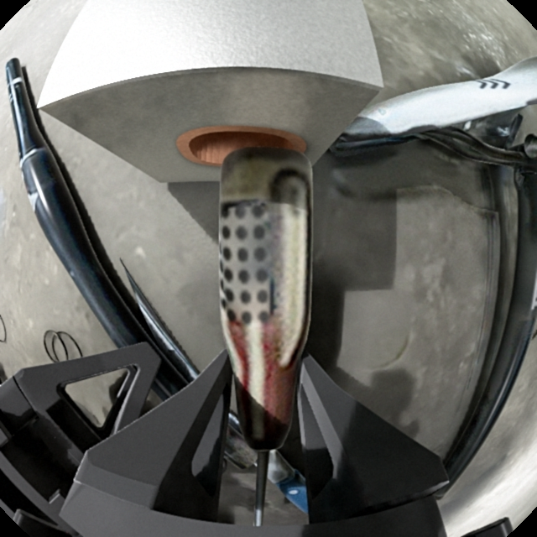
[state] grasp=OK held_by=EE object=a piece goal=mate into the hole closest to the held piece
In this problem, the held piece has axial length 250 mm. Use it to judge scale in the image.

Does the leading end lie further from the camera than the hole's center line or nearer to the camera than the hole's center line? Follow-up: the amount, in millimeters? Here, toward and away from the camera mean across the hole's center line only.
1.6 mm further
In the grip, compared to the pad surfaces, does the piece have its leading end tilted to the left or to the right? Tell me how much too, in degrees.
0°
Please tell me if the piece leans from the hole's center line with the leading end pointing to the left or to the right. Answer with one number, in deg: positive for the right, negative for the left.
0
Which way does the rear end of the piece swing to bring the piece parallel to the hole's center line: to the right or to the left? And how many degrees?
0°
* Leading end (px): (266, 157)
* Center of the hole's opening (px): (240, 150)
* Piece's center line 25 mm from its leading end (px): (264, 221)
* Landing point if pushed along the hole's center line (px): (266, 152)
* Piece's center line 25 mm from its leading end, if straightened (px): (264, 221)
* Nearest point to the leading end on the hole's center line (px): (240, 155)
